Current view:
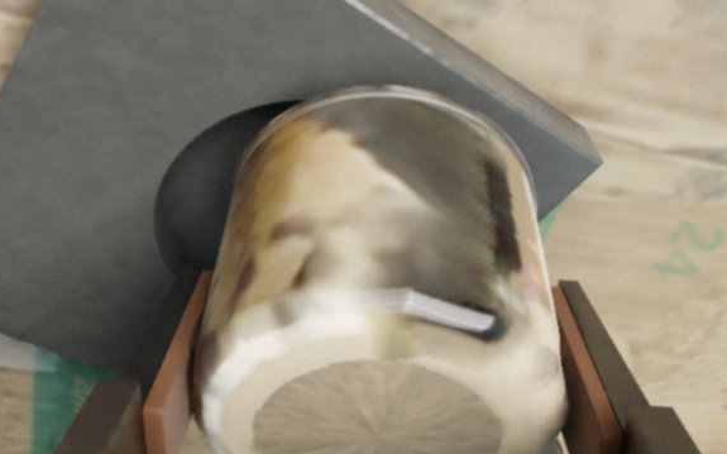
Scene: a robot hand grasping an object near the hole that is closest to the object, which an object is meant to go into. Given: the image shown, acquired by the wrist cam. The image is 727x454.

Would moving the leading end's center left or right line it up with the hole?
Left

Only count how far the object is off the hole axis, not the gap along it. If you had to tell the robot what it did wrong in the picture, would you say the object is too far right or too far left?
I'd say it's too far right.

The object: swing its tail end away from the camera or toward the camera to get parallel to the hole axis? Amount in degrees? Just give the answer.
Toward, 1°

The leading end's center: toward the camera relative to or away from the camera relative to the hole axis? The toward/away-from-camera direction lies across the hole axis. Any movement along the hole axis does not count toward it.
Toward

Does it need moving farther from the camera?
Yes.
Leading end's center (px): [380, 210]
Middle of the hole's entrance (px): [303, 228]
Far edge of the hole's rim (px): [319, 328]
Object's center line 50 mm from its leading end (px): [376, 389]
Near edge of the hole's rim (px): [282, 101]
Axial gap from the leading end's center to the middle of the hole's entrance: 11 mm
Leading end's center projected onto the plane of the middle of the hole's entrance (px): [375, 180]
